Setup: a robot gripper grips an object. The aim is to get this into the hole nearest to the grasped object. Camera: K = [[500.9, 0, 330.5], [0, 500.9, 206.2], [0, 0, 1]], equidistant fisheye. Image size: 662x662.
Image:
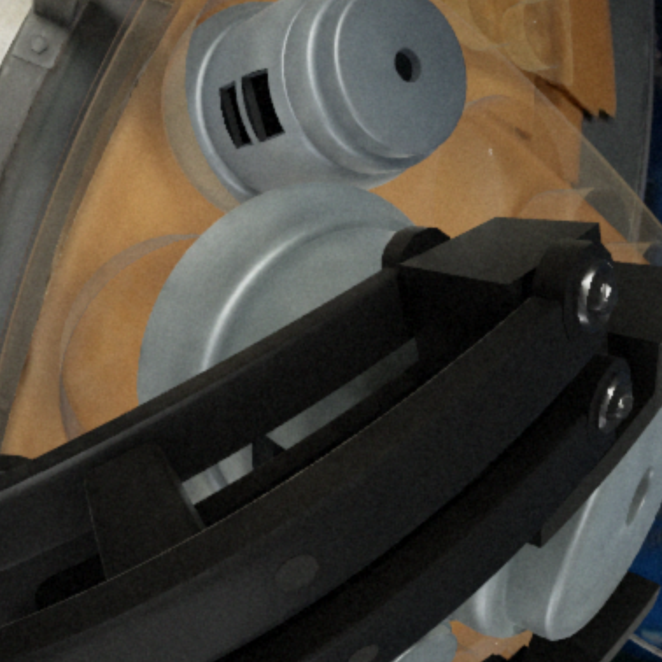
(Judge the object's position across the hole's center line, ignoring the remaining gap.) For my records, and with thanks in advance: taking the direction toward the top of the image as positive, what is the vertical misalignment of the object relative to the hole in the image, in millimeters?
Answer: +19 mm

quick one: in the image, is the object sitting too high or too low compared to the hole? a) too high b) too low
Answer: a

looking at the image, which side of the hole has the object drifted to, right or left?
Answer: right

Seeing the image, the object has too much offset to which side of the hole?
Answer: The right

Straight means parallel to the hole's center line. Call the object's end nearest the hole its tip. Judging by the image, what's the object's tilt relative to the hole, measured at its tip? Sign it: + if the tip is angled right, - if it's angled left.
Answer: -4°

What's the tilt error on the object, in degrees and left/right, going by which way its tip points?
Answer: 4° left
